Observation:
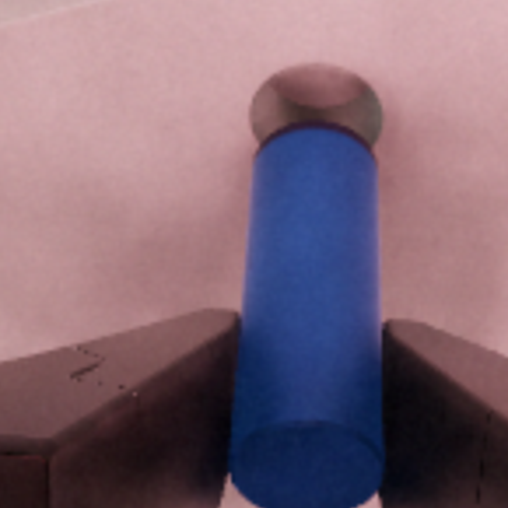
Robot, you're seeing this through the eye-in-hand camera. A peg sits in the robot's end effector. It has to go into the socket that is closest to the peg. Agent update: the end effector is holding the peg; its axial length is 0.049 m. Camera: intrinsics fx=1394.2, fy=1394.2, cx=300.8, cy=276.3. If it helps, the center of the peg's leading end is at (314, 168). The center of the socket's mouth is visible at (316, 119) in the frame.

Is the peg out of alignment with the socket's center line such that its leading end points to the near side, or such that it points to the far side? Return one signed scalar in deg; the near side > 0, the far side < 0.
-0.5
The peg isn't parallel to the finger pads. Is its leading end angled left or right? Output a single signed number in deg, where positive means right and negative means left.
-1.2
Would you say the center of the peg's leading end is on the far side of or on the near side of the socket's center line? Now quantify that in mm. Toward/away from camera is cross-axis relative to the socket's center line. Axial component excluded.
5 mm to the far side
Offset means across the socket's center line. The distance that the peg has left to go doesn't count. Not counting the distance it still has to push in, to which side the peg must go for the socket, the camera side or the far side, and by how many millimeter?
To the camera side, 5 mm.
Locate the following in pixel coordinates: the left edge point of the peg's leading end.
(251, 165)
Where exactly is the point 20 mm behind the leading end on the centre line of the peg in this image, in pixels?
(312, 276)
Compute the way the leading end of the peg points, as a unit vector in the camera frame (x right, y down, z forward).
[0.02, -0.69, 0.73]
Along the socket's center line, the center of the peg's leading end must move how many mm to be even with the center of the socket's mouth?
4 mm
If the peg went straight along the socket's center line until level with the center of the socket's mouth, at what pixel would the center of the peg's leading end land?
(315, 149)
